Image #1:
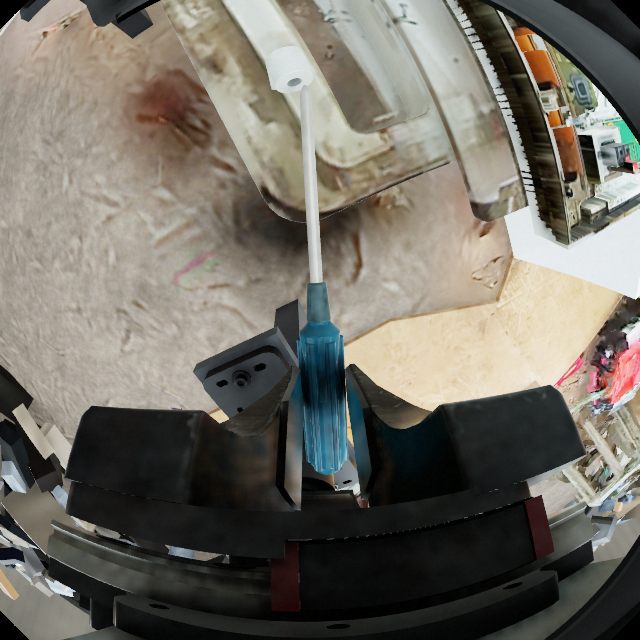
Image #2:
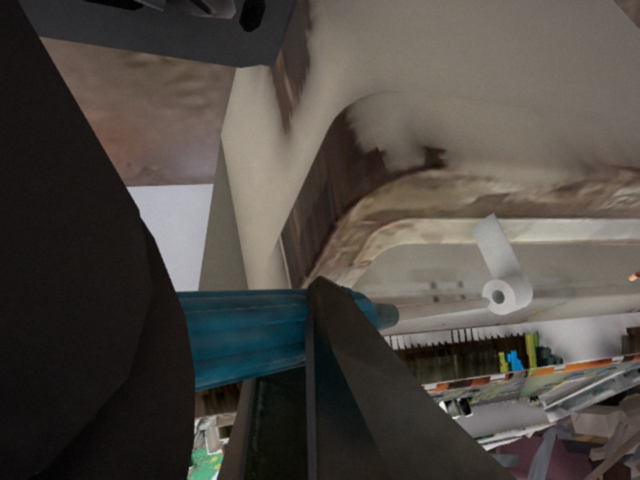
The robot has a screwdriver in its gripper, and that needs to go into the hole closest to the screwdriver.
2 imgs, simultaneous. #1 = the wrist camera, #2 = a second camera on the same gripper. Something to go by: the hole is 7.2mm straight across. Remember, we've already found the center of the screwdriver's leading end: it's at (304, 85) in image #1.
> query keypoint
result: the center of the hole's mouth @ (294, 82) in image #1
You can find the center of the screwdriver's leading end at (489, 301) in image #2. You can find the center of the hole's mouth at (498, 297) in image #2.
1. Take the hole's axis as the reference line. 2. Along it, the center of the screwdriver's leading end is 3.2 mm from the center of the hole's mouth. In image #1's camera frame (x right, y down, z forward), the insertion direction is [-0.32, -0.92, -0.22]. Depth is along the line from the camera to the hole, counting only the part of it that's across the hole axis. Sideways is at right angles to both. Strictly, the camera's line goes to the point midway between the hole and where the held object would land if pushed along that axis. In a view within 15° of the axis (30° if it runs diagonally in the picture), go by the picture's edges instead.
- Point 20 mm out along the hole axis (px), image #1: (307, 115)
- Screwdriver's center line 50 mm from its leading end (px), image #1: (310, 182)
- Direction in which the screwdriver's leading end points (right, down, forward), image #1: [-0.05, -0.97, -0.25]
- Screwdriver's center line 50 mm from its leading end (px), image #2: (445, 307)
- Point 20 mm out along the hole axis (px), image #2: (475, 305)
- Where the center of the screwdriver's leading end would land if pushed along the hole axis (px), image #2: (492, 300)
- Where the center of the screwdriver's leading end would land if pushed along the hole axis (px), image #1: (302, 80)
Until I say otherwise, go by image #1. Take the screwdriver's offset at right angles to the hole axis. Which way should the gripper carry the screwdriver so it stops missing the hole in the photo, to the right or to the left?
It should carry it to the left.
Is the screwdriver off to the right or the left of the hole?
It's off to the right.
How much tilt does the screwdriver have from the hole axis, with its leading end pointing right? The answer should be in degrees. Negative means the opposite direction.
16
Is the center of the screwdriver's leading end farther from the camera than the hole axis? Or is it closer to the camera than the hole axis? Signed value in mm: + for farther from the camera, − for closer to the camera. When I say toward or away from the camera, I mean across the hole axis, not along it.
1
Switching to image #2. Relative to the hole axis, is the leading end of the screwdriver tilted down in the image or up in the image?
Down
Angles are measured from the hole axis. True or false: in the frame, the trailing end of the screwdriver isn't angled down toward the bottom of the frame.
True
